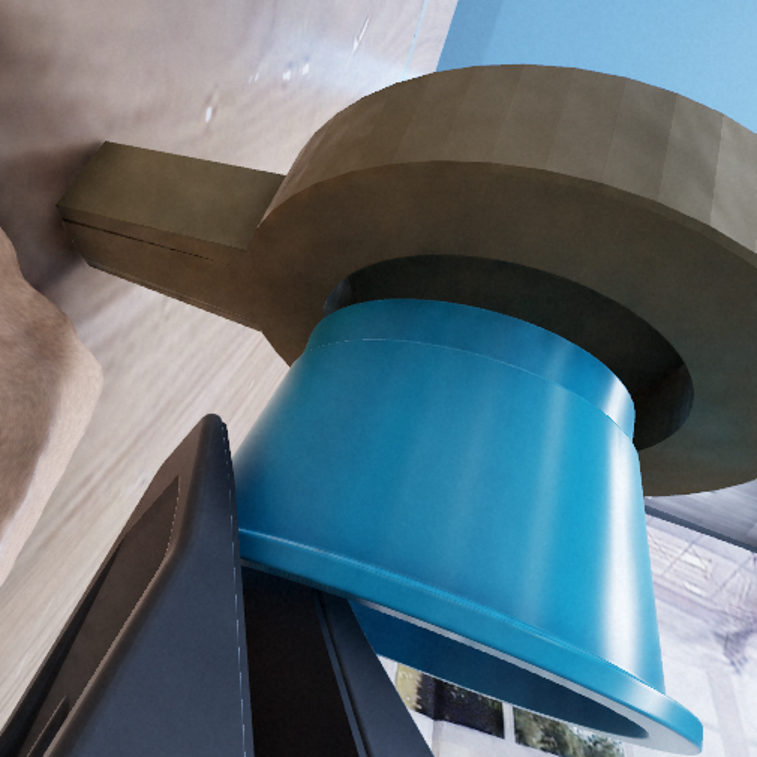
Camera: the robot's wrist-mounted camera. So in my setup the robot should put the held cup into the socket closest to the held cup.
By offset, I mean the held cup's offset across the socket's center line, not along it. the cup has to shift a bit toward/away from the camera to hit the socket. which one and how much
toward, 1 mm
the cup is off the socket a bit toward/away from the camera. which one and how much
away, 1 mm
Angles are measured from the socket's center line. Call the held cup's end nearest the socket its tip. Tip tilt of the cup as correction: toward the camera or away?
As correction, the tip should be tilted 1.9° away from the camera.
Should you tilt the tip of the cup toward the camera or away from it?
away
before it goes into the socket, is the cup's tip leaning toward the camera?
yes
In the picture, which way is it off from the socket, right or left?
left
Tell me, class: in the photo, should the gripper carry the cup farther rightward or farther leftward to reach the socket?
It should carry it farther rightward.
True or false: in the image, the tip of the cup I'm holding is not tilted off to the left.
False
